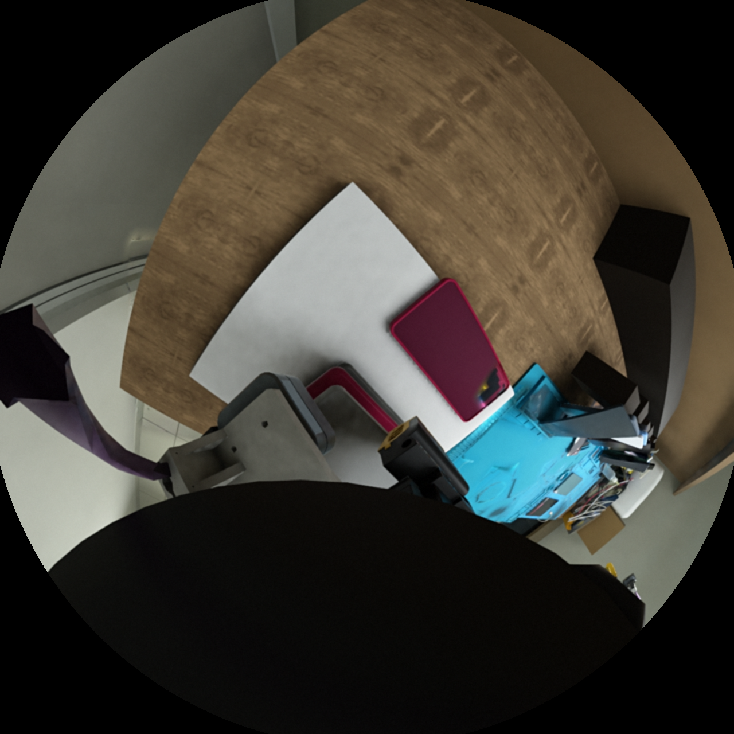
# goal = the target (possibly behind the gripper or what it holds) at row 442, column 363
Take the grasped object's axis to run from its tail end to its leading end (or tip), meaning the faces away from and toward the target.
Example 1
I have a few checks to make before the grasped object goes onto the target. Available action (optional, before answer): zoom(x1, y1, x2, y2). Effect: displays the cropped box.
zoom(180, 280, 470, 570)
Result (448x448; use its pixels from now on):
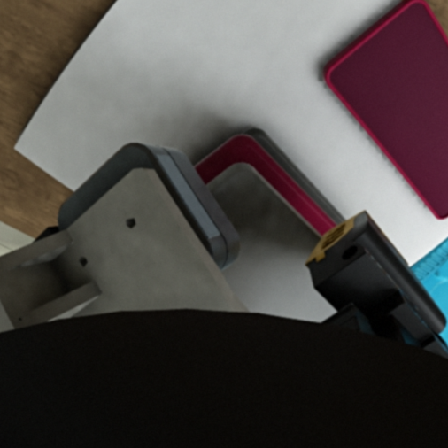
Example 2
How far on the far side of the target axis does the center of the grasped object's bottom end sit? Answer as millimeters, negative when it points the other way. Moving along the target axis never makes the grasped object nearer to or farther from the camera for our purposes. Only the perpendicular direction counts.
-17
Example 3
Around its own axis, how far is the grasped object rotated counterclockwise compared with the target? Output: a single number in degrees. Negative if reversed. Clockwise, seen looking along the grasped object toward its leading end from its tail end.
-1.3
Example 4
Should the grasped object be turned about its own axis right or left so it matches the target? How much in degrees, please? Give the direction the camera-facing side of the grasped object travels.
left, 1.3°
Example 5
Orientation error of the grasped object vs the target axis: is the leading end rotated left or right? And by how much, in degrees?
left, 5.1°
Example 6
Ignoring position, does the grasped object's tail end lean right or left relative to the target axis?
right
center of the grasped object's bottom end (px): (276, 278)
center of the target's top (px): (283, 250)
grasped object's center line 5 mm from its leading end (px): (278, 285)
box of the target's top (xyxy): [151, 136, 384, 321]
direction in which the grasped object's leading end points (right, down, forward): [-0.26, -0.45, 0.85]
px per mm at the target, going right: 1.6
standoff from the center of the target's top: 35 mm
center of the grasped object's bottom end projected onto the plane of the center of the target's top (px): (266, 234)
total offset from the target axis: 19 mm
